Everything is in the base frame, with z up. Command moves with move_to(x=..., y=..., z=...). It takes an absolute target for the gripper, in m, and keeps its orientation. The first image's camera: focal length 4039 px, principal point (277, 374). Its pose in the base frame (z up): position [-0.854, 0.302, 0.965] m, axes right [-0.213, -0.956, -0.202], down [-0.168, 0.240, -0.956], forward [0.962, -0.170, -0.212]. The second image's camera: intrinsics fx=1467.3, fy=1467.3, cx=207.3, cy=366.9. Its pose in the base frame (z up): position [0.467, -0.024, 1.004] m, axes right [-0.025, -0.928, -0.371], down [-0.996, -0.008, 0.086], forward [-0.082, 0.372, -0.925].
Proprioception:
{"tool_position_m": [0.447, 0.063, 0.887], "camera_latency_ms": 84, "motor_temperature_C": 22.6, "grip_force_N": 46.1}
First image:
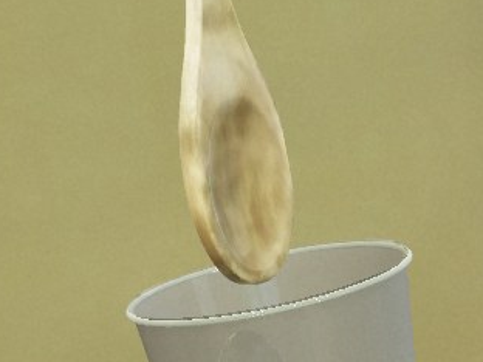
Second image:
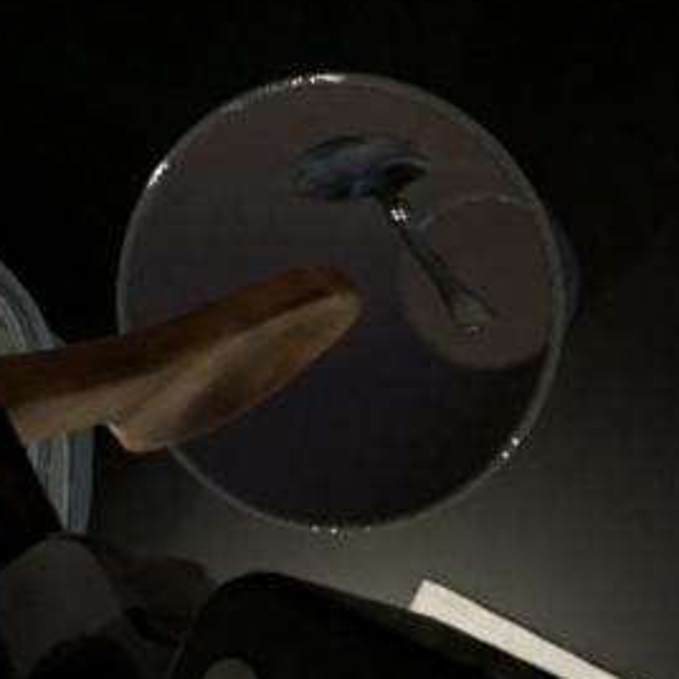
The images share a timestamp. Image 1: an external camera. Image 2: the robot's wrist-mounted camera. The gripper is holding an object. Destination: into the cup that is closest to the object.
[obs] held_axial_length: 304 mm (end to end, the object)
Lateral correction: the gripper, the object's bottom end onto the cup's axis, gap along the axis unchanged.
move_to(x=0.456, y=0.058, z=0.887)

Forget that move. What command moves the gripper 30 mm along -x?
move_to(x=0.417, y=0.063, z=0.887)
